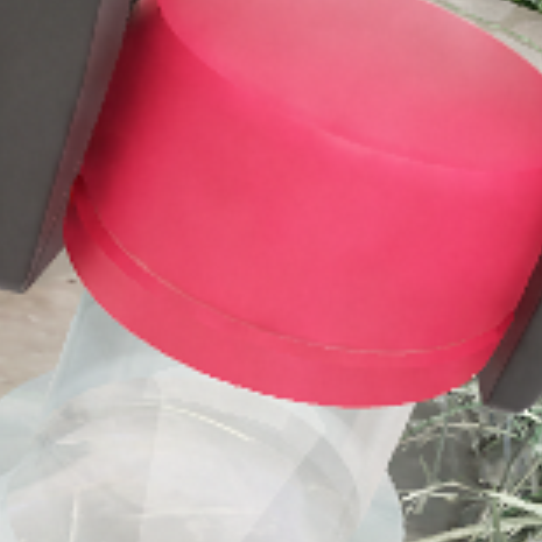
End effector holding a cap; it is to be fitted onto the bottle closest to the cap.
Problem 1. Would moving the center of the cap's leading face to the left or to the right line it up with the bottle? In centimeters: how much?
Left, 0.04 cm
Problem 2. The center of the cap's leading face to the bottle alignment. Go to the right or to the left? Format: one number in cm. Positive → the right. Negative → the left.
-0.04
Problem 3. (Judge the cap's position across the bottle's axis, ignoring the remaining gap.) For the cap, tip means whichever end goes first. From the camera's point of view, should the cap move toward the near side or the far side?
Toward the near side.
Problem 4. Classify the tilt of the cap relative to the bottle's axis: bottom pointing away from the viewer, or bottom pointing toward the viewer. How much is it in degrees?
Away, 2°
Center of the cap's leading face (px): (297, 262)
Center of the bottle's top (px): (267, 320)
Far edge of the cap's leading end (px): (334, 169)
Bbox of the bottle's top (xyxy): [86, 225, 427, 432]
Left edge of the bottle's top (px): (93, 263)
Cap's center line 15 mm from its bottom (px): (367, 87)
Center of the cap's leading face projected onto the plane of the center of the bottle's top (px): (275, 316)
